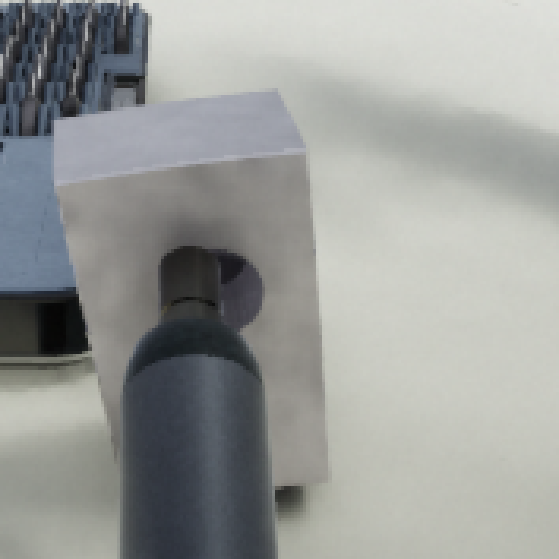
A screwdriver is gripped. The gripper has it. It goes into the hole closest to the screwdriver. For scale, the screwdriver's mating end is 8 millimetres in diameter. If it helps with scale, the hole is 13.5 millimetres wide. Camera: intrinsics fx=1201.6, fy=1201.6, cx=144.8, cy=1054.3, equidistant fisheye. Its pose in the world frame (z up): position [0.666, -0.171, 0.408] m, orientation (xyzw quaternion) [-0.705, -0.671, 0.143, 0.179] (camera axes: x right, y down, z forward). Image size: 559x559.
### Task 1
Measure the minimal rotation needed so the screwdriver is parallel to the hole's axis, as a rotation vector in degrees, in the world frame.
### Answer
[0, -14, 3]
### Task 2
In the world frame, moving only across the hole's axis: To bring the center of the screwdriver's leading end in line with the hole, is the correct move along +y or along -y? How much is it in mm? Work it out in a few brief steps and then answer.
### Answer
Move right ≈ 1.9 mm, along [0.00, 0.97, 0.24]
Move farther from the camera ≈ 5.7 mm, along [0.00, 0.24, -0.97]
y: 1.9 × 0.97 + 5.7 × 0.24 = 3.2 mm
Final answer: 3.2 mm +y
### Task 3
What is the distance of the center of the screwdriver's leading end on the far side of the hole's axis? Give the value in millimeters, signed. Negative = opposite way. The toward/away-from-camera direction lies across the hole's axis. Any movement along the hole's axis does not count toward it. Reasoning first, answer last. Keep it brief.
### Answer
Leading end at (189, 266), hole at (211, 295)
Gap along the axis ≈ 1.8 mm
Pushed straight in, it lands at (188, 260)
Its miss has a component of 38.2 px closer to the camera
Scale that way ≈ 6.73 px/mm
Offset = 38.2 / 6.73 = 5.7 mm
Final answer: -5.7
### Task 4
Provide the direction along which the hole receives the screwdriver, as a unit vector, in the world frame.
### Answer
[-1.00, 0.00, 0.00]
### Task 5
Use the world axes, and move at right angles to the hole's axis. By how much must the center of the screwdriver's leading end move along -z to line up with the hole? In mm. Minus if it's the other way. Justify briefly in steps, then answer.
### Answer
Move right ≈ 1.9 mm, along [0.00, 0.97, 0.24]
Move farther from the camera ≈ 5.7 mm, along [0.00, 0.24, -0.97]
z: 1.9 × 0.24 + 5.7 × -0.97 = -5.1 mm
Final answer: 5.1
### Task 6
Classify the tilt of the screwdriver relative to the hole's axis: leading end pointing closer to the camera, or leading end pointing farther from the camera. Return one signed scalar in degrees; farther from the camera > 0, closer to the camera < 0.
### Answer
-13
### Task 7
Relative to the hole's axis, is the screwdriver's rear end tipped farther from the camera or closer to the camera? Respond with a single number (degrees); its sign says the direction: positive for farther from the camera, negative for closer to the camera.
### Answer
13
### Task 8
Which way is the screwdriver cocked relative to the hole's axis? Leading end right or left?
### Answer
right
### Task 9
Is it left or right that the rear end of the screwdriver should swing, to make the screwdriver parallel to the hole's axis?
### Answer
right
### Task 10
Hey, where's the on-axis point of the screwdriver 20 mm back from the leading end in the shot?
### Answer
(193, 375)
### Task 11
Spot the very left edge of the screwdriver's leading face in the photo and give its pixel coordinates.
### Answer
(158, 270)
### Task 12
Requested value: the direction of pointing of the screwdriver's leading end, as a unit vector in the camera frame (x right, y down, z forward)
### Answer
[0.00, -0.98, 0.21]
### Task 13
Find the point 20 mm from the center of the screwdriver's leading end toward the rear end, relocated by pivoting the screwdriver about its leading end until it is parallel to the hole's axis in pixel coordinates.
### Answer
(205, 343)
